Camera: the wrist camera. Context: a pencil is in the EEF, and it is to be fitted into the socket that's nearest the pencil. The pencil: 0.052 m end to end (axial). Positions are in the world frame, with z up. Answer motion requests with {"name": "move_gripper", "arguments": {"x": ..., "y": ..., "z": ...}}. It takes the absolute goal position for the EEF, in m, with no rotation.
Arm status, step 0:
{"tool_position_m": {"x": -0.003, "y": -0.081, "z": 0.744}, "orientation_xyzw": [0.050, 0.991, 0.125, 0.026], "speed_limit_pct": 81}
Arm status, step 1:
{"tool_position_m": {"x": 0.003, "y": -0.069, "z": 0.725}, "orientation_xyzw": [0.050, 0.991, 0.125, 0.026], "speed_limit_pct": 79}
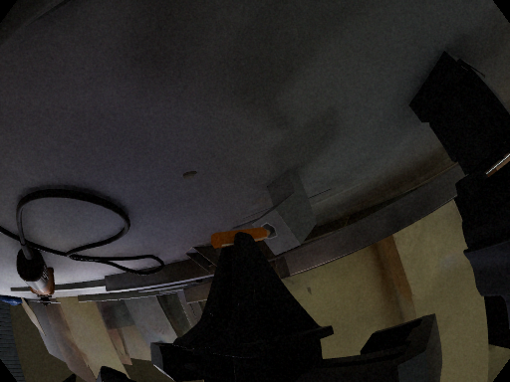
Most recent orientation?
[0.050, 0.991, 0.125, 0.026]

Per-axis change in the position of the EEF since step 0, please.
{"x": 0.006, "y": 0.012, "z": -0.019}
